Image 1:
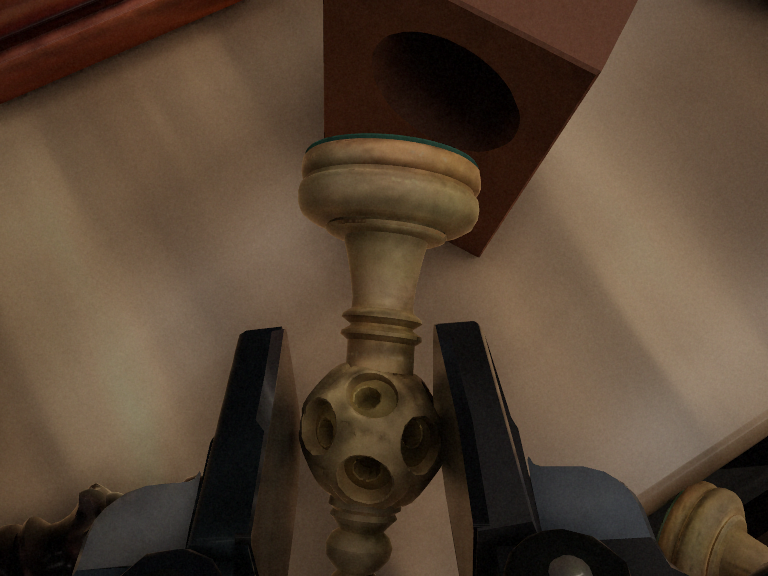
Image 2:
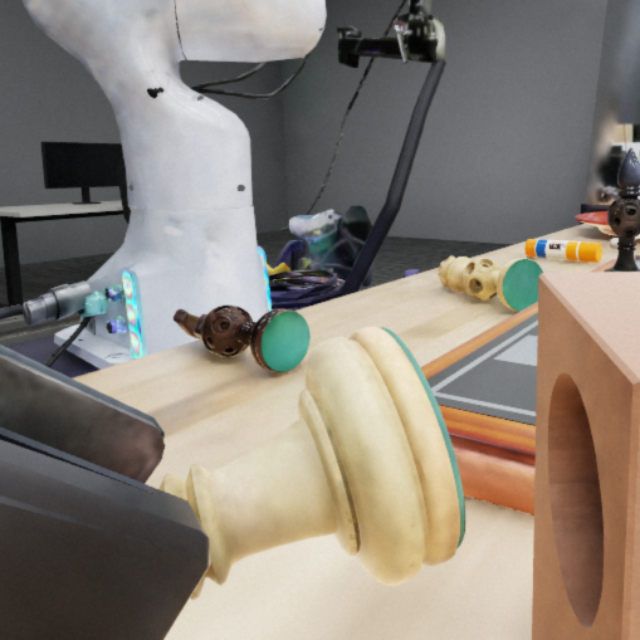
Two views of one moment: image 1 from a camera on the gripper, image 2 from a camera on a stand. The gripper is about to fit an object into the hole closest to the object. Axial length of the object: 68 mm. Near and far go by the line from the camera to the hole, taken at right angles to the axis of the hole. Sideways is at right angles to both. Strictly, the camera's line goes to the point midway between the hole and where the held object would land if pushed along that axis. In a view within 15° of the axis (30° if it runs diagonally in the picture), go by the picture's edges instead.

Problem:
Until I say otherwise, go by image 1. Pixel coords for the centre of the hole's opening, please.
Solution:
(442, 96)
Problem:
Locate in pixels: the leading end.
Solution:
(391, 162)
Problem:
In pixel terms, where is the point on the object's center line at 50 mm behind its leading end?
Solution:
(364, 491)
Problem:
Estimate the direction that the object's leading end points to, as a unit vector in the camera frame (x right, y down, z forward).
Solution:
[0.08, -0.99, 0.12]
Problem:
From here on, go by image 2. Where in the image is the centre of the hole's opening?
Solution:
(570, 490)
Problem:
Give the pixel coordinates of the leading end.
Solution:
(415, 434)
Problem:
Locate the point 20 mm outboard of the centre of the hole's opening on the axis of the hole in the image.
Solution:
(414, 497)
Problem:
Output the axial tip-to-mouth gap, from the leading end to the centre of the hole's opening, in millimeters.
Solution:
20 mm
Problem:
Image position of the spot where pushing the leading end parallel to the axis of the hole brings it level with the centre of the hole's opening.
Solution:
(571, 429)
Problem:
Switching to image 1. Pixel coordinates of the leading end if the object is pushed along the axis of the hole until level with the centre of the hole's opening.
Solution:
(448, 68)
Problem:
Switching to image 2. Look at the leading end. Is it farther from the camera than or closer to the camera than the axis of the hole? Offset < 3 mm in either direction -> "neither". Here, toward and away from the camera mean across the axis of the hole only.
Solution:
Closer
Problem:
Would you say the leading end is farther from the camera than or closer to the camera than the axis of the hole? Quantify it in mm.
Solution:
Closer, 4 mm
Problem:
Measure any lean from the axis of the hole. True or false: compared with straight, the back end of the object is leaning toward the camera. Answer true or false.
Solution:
true
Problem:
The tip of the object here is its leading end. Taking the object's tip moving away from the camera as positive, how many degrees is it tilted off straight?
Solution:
17°
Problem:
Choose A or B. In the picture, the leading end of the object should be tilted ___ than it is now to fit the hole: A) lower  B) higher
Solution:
A
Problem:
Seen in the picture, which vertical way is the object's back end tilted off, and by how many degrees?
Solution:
Down, 20°
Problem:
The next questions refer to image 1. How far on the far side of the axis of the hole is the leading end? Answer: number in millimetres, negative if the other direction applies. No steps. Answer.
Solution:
-8
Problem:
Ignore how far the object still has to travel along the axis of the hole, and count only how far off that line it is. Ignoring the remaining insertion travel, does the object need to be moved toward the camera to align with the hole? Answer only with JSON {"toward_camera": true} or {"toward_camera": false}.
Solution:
{"toward_camera": false}
